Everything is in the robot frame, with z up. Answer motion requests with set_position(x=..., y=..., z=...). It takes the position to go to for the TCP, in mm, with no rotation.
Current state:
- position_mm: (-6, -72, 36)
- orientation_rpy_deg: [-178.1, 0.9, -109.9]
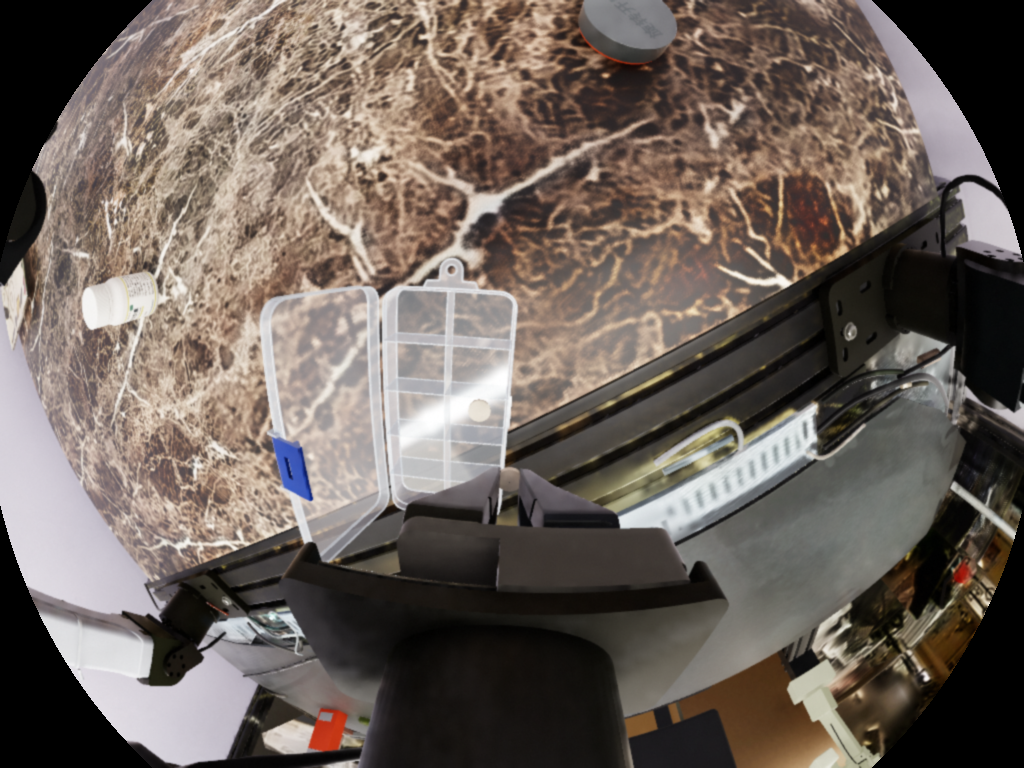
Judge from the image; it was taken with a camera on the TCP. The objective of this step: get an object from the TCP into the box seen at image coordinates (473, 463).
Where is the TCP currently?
(-6, -72, 36)

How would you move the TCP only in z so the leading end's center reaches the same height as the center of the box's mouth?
set_position(x=-6, y=-72, z=16)
